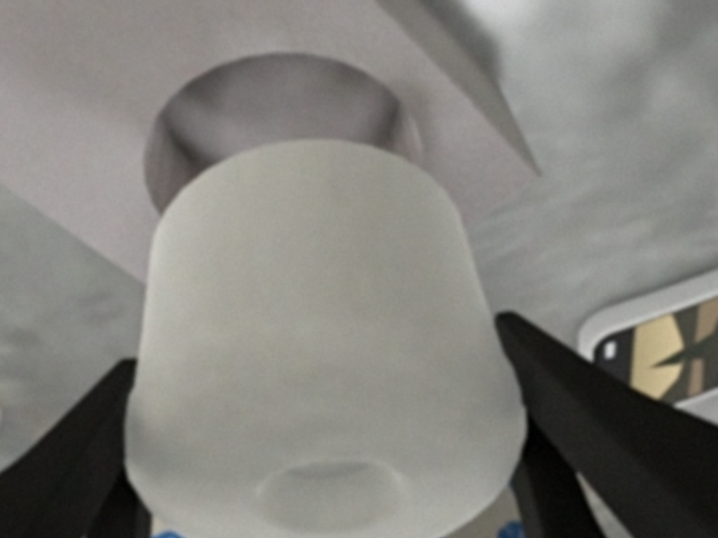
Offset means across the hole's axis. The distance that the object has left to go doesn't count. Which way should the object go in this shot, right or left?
It should go left.
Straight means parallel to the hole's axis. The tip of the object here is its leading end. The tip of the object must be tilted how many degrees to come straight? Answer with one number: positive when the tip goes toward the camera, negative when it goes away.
+4°
